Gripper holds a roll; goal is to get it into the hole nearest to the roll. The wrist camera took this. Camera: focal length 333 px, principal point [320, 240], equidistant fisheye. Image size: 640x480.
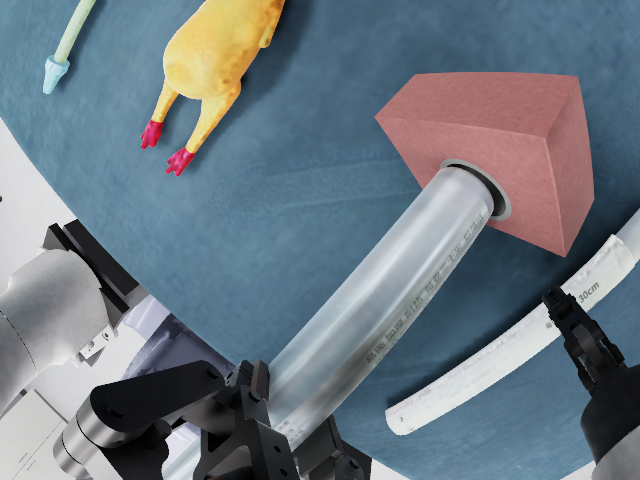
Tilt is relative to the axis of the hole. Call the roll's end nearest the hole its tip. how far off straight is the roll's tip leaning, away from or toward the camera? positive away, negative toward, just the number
+7°

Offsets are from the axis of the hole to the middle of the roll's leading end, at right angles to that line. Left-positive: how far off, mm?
4 mm
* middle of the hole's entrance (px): [474, 191]
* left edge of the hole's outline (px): [445, 168]
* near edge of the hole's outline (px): [485, 176]
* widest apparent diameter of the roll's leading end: 66 px
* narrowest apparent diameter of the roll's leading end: 35 px
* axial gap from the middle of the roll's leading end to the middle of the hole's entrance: 3 mm
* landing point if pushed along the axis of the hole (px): [468, 187]
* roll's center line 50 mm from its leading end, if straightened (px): [413, 259]
